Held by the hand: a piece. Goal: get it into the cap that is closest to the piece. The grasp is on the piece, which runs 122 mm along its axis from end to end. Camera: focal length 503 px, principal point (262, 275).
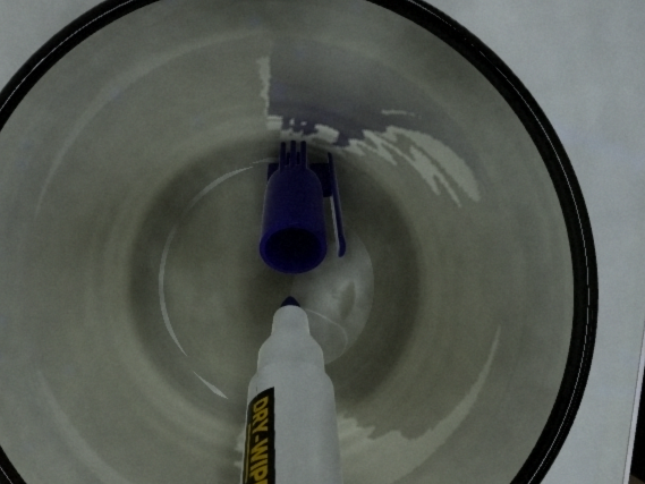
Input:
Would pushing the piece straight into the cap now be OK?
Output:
Not yet. Tilt the piece's tail end 11° further from the camera, pivoting on its leading end. Shift the piece 5.1 mm nearer to the camera. Then push it straight in.
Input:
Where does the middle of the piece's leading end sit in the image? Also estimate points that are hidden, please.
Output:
(290, 298)
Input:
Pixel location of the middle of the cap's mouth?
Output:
(293, 250)
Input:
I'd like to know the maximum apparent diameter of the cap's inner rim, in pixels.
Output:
57 px
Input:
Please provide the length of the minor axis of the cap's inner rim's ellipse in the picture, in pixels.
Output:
43 px
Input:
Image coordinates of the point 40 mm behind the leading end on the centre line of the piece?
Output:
(291, 445)
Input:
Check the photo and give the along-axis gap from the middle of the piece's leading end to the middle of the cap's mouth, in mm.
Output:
10.7 mm
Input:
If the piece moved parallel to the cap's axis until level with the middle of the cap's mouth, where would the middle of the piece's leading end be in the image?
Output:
(290, 266)
